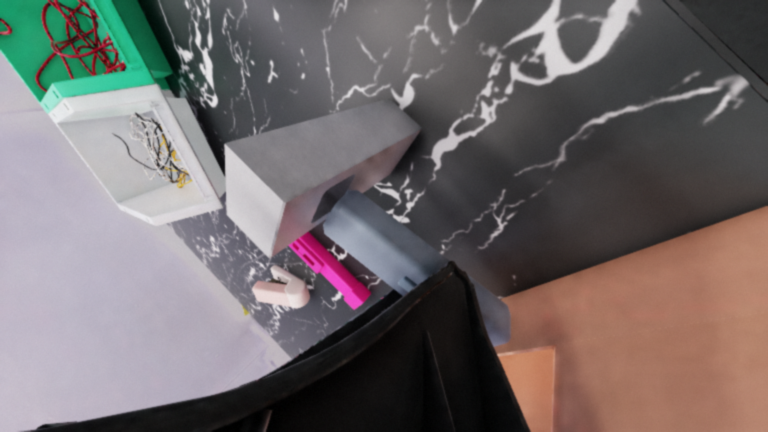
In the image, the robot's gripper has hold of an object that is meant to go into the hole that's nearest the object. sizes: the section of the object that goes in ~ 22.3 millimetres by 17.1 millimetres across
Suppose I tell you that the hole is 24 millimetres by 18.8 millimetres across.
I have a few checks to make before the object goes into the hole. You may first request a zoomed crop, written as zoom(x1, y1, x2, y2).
zoom(280, 150, 450, 320)
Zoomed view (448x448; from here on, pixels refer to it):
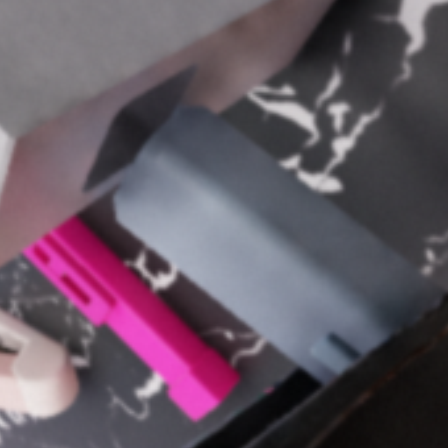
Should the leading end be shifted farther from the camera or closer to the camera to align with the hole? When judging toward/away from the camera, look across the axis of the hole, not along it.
Closer
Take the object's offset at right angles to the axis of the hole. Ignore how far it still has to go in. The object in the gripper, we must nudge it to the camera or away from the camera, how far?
To the camera, 10 mm.
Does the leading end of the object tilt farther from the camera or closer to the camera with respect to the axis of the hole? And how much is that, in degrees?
6° closer
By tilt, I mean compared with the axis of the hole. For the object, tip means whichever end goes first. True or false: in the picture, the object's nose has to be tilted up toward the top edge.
True
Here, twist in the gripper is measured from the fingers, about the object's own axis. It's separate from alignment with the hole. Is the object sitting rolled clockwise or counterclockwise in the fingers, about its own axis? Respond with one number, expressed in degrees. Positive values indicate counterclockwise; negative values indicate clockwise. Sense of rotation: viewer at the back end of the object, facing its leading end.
-2
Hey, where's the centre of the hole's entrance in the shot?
[139, 130]
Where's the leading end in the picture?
[148, 152]
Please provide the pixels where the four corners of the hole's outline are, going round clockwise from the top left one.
[117, 107], [203, 58], [154, 146], [77, 199]
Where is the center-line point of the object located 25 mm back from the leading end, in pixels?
[261, 240]
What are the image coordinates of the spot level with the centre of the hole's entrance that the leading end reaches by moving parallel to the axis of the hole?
[143, 148]
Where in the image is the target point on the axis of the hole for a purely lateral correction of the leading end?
[143, 134]
